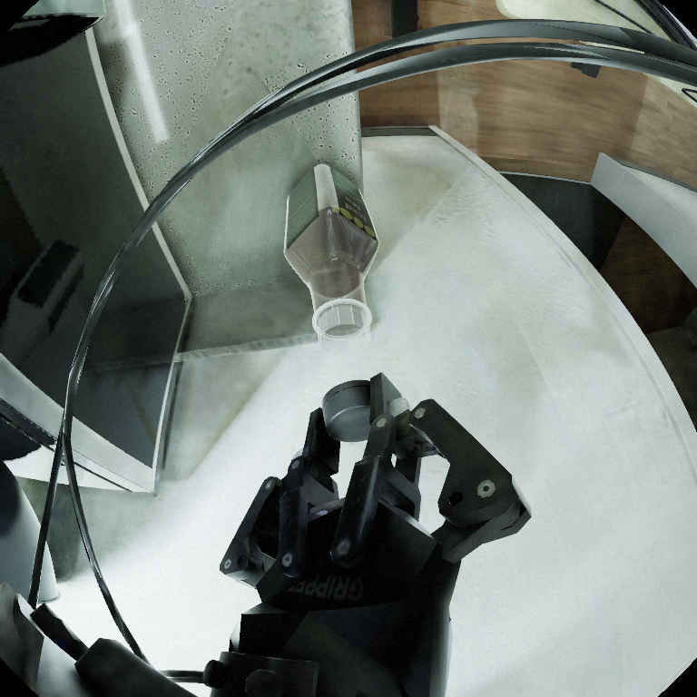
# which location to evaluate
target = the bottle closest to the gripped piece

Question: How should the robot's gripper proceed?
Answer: Tilt the gripped piece's tail end 4° to the left and 6° away from the viewer, pivoting on its leading end. Shift the gripped piece 11.1 mm toward the viewer. Then guide it straight on.

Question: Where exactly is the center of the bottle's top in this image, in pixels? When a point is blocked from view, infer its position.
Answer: (344, 340)

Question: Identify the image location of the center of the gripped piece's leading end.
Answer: (353, 400)

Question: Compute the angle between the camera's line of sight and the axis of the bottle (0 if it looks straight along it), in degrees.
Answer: 51°

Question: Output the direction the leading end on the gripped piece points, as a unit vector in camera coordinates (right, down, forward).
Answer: [-0.17, -0.71, 0.69]

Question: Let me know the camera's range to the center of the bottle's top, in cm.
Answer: 20.0 cm

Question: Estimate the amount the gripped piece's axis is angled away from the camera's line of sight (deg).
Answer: 56°

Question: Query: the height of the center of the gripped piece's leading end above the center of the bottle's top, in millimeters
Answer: 36.6 mm

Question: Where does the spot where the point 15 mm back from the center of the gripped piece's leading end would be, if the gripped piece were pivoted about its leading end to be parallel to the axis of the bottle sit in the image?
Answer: (357, 423)

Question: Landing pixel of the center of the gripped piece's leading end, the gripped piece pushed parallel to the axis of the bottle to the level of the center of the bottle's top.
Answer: (346, 351)
